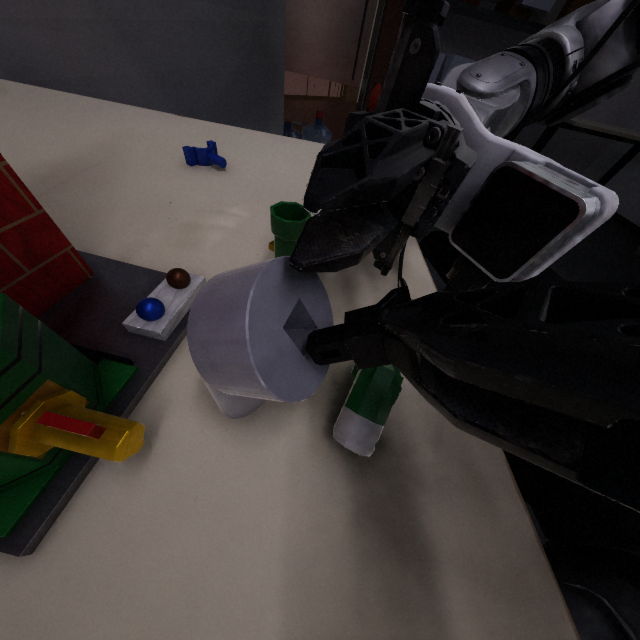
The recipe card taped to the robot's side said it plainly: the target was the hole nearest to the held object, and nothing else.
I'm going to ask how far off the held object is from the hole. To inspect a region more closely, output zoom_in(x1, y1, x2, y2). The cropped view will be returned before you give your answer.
zoom_in(240, 240, 420, 420)
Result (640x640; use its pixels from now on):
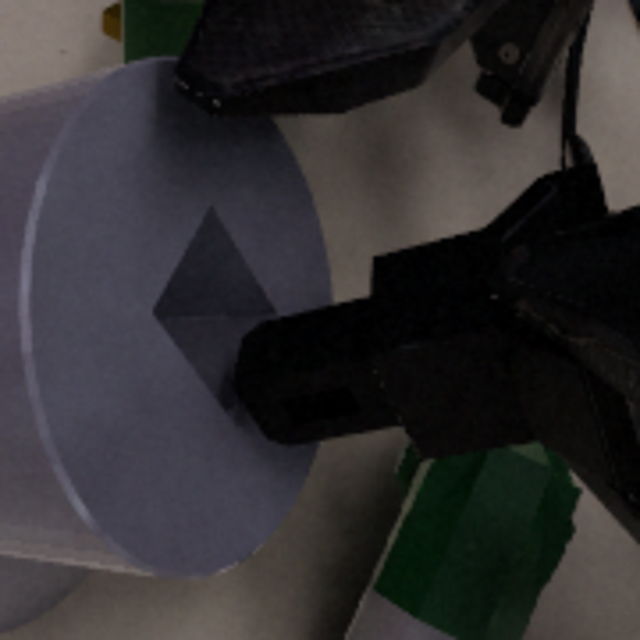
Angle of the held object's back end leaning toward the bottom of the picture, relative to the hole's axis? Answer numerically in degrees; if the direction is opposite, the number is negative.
-10
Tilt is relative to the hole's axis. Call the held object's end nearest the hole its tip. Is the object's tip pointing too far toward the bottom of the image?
Yes
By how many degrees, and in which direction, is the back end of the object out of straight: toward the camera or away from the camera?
9°, away from the camera
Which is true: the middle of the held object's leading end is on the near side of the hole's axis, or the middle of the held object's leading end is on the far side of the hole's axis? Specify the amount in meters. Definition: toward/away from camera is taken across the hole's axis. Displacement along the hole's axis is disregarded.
Far side, 0.0039 m
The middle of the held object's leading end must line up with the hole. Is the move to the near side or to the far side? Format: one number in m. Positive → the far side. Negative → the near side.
-0.0039
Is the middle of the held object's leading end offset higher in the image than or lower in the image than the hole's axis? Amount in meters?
Lower, 0.0092 m
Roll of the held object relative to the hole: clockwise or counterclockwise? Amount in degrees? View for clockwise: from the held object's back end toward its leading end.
Clockwise, 2 deg
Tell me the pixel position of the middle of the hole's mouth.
(221, 312)
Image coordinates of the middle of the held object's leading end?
(253, 388)
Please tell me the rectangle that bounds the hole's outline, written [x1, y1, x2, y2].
[151, 204, 277, 420]
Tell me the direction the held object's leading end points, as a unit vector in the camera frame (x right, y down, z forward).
[-0.91, 0.23, 0.35]
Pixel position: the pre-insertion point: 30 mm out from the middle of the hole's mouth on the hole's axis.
(467, 298)
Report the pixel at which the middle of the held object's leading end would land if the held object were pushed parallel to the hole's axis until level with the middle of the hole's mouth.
(241, 388)
